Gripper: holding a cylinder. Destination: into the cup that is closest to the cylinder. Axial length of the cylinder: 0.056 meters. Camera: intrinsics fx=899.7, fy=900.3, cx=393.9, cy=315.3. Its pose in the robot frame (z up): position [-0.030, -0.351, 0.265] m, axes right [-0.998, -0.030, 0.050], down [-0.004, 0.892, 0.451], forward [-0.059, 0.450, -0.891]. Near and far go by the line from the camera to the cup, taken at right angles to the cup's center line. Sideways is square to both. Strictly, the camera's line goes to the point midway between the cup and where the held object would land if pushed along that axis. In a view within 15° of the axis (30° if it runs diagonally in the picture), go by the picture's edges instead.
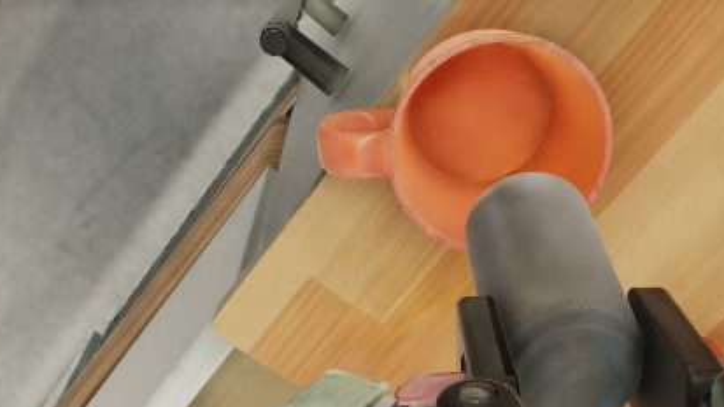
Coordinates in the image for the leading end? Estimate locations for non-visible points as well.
(526, 227)

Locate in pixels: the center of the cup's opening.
(500, 151)

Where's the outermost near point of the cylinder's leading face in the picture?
(500, 178)

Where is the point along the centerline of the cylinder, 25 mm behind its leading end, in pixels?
(545, 287)

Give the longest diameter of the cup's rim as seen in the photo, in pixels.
216

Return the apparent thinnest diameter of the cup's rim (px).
201

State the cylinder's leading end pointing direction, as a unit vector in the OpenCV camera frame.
[-0.03, -0.57, 0.82]

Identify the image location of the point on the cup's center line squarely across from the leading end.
(525, 196)

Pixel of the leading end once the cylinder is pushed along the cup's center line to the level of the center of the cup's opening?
(502, 178)

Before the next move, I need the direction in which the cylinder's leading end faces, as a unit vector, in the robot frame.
[-0.02, -0.14, -0.99]

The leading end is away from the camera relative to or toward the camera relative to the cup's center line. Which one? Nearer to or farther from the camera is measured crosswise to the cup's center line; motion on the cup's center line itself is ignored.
away

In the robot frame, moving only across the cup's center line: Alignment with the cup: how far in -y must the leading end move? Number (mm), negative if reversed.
7.3

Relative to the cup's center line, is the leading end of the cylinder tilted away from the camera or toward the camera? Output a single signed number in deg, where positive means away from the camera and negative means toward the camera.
-6

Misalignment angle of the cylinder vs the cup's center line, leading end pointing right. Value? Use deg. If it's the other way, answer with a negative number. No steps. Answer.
5

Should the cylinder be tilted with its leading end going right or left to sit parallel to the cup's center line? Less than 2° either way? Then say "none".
left

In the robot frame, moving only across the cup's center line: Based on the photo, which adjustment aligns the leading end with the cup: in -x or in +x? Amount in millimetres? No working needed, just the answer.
1.1 mm +x
